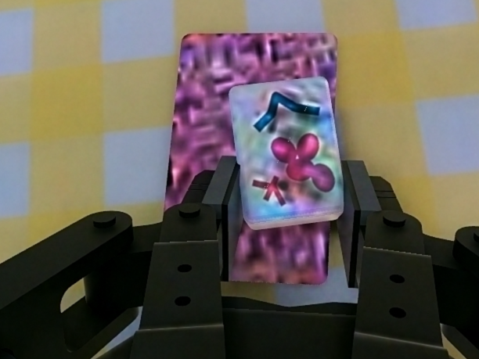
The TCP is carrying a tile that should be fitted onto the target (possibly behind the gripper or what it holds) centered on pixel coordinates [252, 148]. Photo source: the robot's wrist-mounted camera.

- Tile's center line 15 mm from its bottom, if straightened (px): (285, 151)
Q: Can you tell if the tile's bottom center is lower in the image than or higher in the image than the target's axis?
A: Lower
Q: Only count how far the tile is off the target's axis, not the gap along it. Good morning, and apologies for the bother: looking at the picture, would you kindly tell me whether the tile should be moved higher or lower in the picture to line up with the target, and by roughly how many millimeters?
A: Higher, by 6 mm
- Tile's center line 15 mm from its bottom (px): (285, 150)
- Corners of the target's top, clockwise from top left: (181, 29), (337, 32), (333, 287), (156, 277)
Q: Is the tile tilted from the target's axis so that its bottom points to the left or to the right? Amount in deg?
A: 0 degrees
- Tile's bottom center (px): (285, 161)
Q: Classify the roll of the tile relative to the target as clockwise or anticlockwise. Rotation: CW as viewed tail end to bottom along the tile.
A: Anticlockwise
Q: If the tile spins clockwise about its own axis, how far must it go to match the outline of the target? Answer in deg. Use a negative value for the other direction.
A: 9
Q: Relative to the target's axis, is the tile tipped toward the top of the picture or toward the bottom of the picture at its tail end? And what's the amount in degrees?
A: 0 degrees
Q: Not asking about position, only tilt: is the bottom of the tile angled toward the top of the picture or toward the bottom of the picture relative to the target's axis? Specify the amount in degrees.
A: 0 degrees
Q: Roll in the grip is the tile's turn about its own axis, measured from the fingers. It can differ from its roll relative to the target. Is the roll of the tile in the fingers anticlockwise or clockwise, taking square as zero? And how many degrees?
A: 9 degrees anticlockwise
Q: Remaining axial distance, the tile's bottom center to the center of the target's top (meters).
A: Hard to tell from nearly end-on: roughly 0.000 to 0.013 m. A look from the side would settle it.
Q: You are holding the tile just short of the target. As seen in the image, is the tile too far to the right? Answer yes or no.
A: Yes
